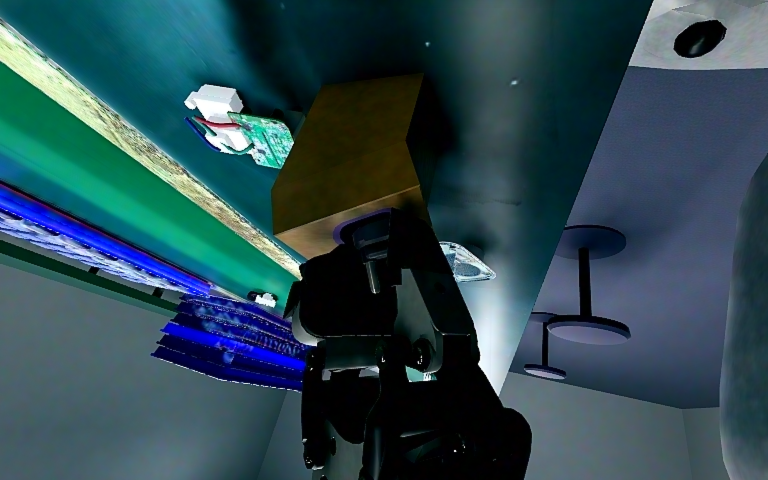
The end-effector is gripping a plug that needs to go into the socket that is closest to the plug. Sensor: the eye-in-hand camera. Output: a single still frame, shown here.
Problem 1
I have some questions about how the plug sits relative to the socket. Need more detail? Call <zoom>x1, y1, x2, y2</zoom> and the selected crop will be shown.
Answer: <zoom>300, 120, 460, 280</zoom>
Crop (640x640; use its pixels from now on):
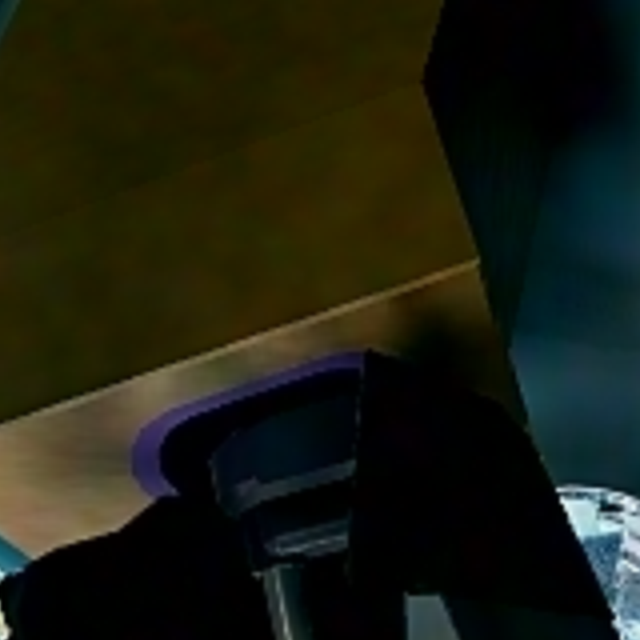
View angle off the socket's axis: 61.0 degrees
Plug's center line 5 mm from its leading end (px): (343, 471)
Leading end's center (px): (334, 429)
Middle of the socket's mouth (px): (292, 443)
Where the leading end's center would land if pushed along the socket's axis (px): (327, 400)
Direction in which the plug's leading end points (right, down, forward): [-0.21, -0.95, 0.23]

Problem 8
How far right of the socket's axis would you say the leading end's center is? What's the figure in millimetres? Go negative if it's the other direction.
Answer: 5
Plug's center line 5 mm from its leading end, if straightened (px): (343, 467)

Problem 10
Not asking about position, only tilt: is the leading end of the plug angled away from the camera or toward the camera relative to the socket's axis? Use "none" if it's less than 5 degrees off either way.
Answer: Toward

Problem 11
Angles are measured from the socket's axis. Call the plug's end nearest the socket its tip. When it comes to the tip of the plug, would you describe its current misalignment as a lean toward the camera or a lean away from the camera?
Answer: Toward
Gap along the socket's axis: 4 mm

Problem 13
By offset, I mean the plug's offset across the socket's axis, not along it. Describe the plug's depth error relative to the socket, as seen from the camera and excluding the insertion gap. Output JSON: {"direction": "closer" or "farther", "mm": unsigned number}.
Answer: {"direction": "closer", "mm": 8}

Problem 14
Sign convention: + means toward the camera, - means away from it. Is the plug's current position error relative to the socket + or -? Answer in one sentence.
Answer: The error is +.
